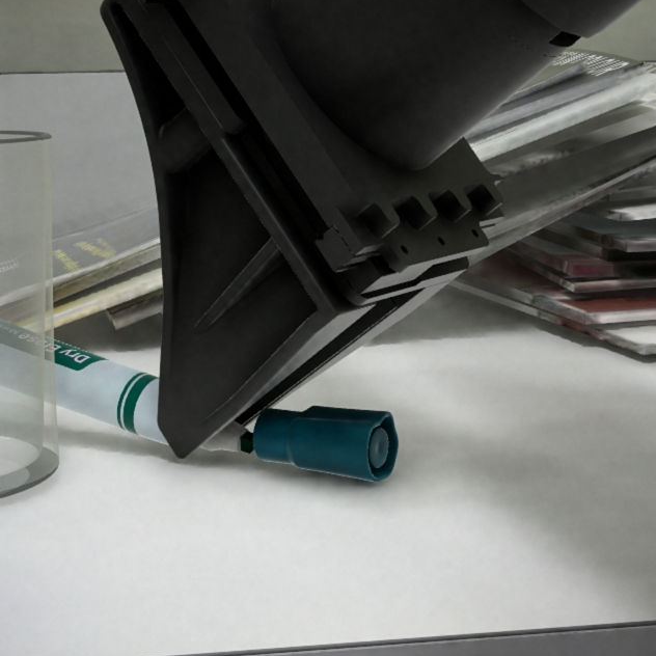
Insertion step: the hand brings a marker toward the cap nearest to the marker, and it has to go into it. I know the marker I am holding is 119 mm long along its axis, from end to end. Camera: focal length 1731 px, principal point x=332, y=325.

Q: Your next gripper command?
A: Swing the marker's rear end 11° toward the bottom of the picture and 3° further from the camera, pivoting on its leading end. Move the marker 2.8 mm toward the top of the picture and 3.1 mm nearer to the camera. Then push it straight in.
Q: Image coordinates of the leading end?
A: x=259, y=444
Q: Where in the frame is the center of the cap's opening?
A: x=266, y=434
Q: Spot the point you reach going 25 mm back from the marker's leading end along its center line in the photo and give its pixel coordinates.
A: x=183, y=416
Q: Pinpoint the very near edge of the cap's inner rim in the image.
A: x=254, y=432
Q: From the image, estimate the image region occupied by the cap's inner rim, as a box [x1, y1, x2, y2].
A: [253, 411, 278, 457]
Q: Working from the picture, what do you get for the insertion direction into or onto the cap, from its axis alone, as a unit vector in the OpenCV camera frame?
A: [0.87, 0.07, -0.49]
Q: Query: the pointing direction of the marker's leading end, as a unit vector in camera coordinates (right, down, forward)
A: [0.85, 0.27, -0.45]
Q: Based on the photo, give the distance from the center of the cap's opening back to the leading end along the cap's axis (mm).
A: 3.6
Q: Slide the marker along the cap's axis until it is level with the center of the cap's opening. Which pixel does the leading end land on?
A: x=271, y=445
